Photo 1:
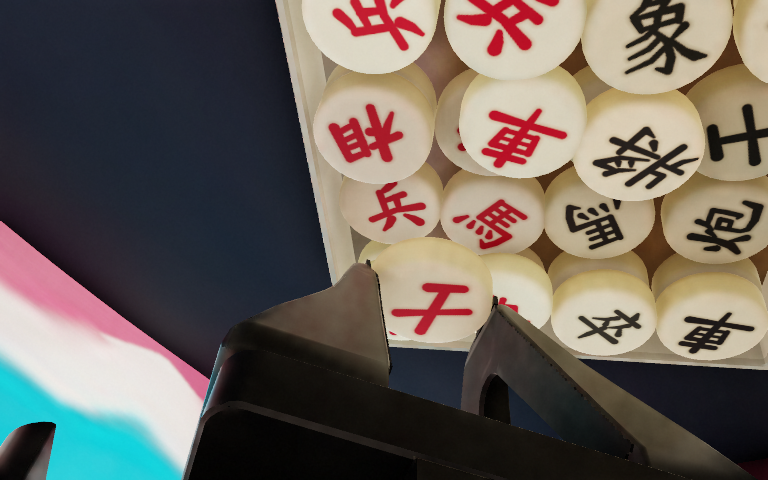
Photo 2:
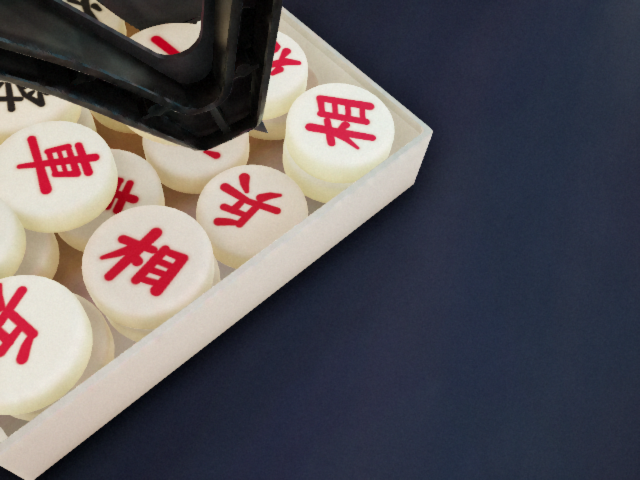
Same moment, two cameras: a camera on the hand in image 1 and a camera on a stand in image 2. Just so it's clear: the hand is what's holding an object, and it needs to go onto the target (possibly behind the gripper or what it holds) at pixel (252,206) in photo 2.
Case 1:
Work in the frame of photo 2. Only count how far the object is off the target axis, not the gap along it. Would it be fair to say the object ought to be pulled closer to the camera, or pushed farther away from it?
pulled
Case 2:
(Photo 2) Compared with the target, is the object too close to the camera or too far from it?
Too far
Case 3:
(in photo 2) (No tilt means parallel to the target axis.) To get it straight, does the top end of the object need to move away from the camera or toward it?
Toward
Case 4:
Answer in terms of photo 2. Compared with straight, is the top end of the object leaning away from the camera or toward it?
Away
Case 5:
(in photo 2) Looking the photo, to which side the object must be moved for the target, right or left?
Right
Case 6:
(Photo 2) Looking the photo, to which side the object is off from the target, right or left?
Left
